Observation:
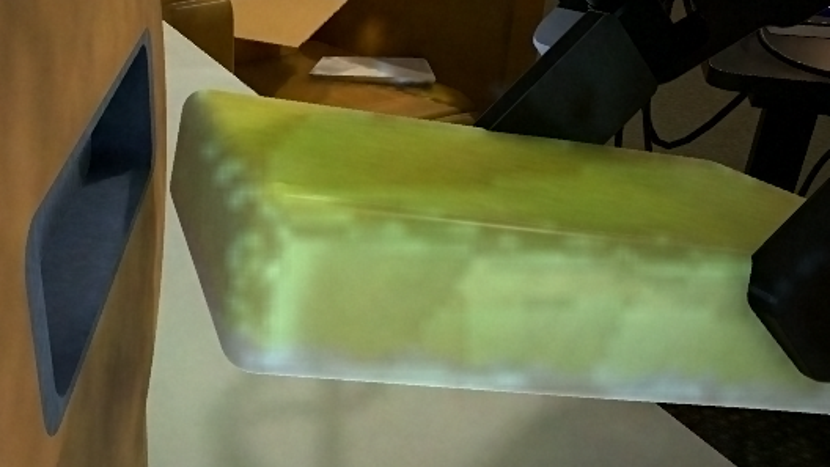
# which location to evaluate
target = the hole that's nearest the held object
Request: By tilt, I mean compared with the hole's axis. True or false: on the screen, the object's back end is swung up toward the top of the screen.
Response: False
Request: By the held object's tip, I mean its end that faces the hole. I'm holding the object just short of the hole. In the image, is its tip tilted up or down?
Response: Up
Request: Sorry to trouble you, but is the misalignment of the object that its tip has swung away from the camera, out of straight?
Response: No
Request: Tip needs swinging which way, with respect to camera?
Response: Away from the camera.
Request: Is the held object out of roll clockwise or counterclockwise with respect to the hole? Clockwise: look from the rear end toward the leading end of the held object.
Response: clockwise
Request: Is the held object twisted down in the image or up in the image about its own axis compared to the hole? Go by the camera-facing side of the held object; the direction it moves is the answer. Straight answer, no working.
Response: up
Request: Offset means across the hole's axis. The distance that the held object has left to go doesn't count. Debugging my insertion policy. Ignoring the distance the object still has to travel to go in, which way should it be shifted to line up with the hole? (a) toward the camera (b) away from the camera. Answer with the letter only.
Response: a
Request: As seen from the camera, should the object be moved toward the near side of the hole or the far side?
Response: near
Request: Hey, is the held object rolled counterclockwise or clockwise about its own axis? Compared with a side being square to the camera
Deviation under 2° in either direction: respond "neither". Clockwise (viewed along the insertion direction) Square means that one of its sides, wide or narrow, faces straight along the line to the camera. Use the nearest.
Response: counterclockwise
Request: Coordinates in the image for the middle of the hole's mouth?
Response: (111,187)
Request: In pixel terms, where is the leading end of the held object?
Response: (197,199)
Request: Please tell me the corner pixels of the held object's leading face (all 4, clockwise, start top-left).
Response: (182,88), (251,206), (220,371), (165,196)
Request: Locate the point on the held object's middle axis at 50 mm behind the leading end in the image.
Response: (497,234)
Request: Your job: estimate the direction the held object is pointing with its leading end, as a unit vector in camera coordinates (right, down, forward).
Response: [-0.97, -0.11, -0.21]
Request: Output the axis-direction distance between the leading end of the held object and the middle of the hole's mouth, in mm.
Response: 11.5 mm
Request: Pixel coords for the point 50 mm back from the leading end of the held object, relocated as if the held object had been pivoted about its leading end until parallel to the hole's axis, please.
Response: (537,209)
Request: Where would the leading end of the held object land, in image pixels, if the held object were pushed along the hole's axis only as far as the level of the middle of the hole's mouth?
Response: (122,197)
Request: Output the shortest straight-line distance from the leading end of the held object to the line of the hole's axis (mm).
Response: 8.1 mm
